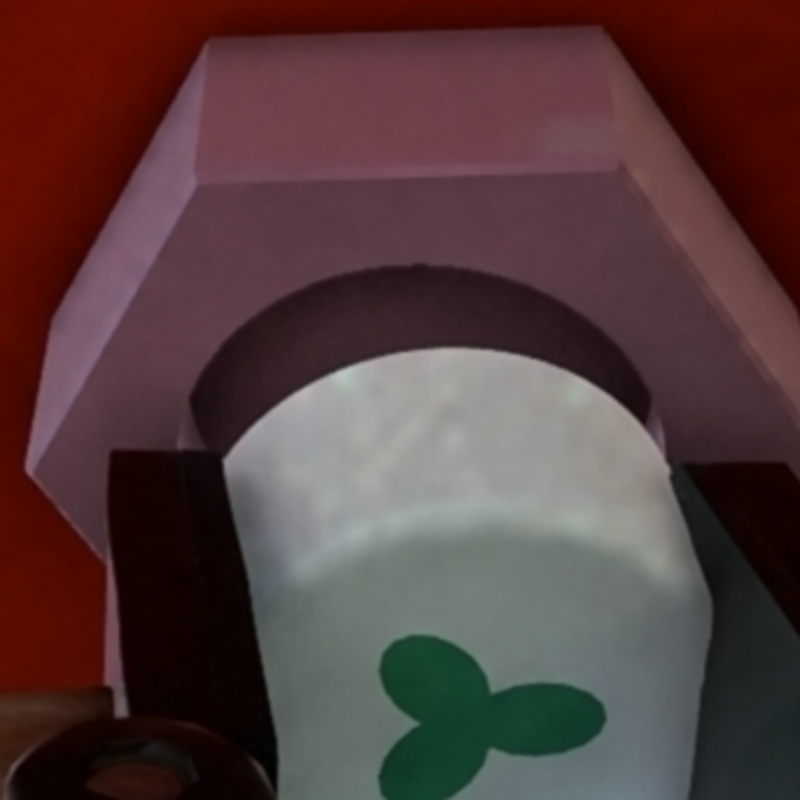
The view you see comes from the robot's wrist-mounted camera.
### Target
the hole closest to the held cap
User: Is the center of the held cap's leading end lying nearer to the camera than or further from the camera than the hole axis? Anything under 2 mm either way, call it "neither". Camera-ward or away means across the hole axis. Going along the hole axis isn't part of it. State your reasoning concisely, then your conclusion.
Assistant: Leading end at (433, 545), hole at (418, 467)
Gap along the axis ≈ 12.0 mm
Pushed straight in, it lands at (431, 429)
Its miss has a component of 38.0 px nearer to the camera
Scale that way ≈ 12.24 px/mm
Offset = 38.0 / 12.24 = 3.1 mm
So: Nearer

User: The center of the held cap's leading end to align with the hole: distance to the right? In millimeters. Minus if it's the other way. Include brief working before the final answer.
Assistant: Leading end at (433, 545), hole at (418, 467)
Gap along the axis ≈ 12.0 mm
Pushed straight in, it lands at (431, 429)
Its miss has a component of 13.1 px to the right
Scale that way ≈ 15.28 px/mm
Offset = 13.1 / 15.28 = 0.9 mm
So: -0.9

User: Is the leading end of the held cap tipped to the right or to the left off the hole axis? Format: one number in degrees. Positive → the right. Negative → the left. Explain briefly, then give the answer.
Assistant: Leading end at (433, 545)
10 mm back along its center line: (457, 649)
If it were straight, that would be at (436, 652)
The difference has a component of 21.7 px to the right
At about 17.13 px/mm, that's 21.7 / 17.13 = 1.3 mm
Its tail end leans asin(1.3 / 10) = 7° that way, so its leading end points to the left
So: -7

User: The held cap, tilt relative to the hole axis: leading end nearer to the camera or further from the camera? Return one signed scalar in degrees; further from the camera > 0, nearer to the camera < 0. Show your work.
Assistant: If it were straight, the held cap would be seen about 39° from end-on
It's seen about 38° from end-on
Its tail end leans 39 - 38 = 1° nearer to the camera, so its leading end points further from the camera
So: 1

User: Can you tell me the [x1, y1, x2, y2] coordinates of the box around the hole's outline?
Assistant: [177, 264, 665, 654]

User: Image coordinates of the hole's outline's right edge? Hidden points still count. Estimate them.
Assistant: (665, 467)

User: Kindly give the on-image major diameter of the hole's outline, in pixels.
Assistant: 488 px

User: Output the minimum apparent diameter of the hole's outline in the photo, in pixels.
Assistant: 388 px

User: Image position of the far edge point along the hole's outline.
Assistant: (422, 654)

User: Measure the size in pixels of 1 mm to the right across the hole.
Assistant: 15.2

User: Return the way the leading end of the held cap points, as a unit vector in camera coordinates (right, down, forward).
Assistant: [-0.01, -0.47, 0.88]

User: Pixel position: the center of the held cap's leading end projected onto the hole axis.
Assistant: (420, 584)
